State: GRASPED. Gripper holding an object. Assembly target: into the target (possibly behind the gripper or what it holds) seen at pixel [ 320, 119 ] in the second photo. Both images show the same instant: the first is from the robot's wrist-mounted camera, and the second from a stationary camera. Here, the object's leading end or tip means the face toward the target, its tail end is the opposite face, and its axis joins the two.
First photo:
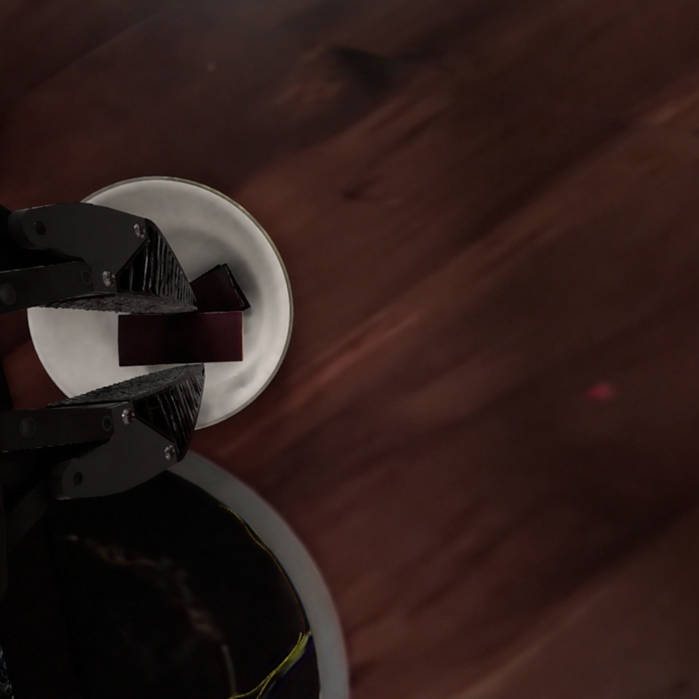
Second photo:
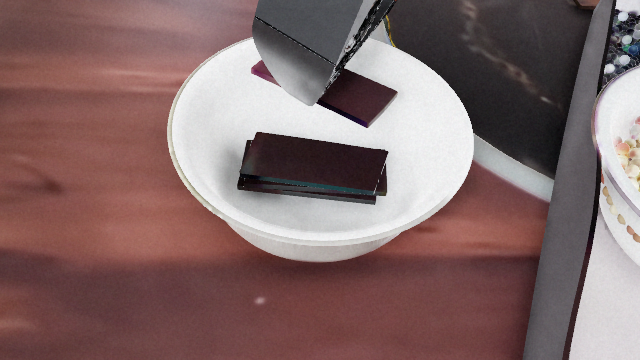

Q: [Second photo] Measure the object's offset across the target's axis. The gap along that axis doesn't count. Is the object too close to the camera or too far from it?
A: Too far
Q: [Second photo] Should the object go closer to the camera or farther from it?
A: Closer
